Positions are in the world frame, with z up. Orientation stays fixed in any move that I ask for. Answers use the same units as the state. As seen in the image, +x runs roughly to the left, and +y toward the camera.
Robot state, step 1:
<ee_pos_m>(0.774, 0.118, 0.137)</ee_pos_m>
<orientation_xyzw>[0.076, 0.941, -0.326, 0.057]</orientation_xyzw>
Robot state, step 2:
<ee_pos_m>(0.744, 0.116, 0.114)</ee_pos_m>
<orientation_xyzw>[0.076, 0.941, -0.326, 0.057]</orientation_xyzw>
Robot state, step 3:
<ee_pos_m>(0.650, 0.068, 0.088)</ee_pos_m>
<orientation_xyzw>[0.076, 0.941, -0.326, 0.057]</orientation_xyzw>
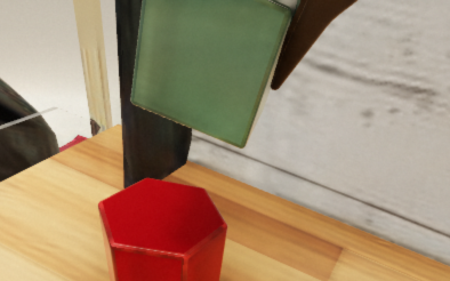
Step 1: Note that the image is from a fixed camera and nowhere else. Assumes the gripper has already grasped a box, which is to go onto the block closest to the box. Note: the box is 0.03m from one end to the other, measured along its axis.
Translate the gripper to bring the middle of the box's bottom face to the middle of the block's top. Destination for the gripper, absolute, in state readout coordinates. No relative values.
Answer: (0.660, 0.072, 0.054)
